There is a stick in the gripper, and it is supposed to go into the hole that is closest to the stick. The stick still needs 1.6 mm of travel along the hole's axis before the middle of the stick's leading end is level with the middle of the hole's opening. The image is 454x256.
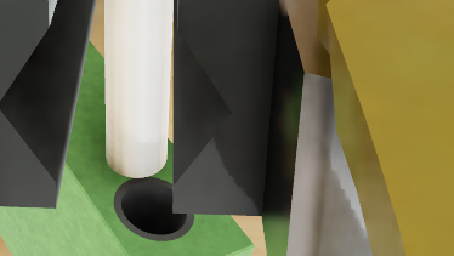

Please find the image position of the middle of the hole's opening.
[154, 207]
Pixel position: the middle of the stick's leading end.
[136, 158]
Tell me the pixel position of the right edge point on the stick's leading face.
[166, 164]
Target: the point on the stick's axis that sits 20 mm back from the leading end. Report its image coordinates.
[137, 71]
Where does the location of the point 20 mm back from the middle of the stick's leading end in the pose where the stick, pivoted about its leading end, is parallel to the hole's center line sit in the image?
[162, 75]
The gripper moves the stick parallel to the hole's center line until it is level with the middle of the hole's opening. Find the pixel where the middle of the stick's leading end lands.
[134, 164]
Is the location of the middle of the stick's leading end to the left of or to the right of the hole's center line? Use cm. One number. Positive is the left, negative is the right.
0.6
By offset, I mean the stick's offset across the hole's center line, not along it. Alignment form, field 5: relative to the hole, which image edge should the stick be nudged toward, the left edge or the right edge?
Right edge
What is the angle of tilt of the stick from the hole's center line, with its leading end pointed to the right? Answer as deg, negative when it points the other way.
12
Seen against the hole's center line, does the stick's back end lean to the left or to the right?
Left
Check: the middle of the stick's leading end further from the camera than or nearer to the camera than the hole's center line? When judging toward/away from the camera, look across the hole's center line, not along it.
Further
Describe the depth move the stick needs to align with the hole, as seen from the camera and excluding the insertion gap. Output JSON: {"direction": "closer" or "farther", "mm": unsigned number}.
{"direction": "closer", "mm": 8}
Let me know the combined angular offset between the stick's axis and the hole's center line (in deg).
12
